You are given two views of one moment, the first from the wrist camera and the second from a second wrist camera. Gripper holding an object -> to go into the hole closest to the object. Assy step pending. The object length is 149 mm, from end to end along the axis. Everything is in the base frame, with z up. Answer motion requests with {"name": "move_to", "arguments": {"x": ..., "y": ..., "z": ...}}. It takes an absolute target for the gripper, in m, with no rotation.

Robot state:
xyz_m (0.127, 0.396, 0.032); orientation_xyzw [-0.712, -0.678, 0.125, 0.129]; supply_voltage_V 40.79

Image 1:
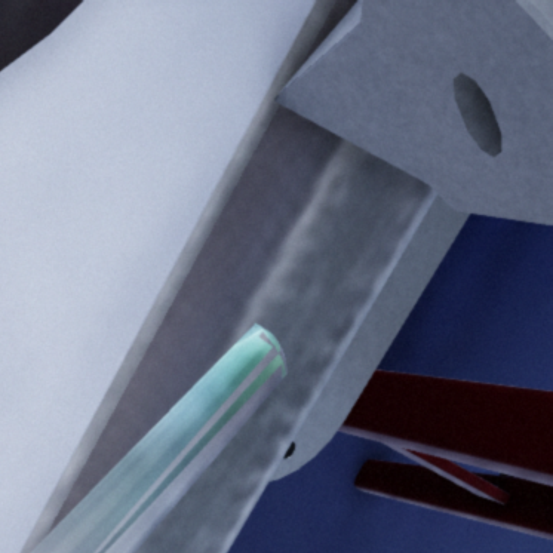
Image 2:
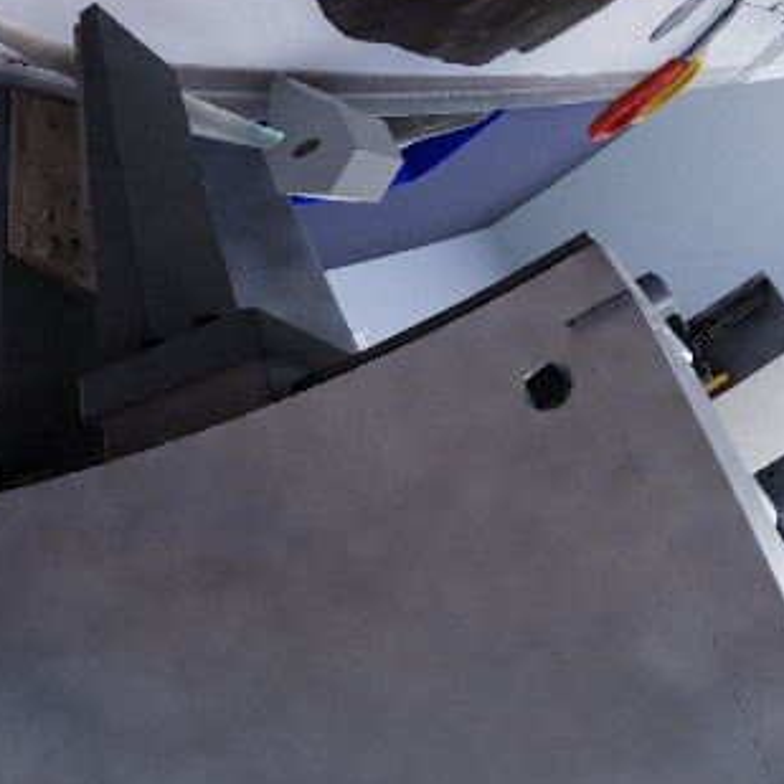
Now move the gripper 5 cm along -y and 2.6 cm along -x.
{"name": "move_to", "arguments": {"x": 0.101, "y": 0.346, "z": 0.032}}
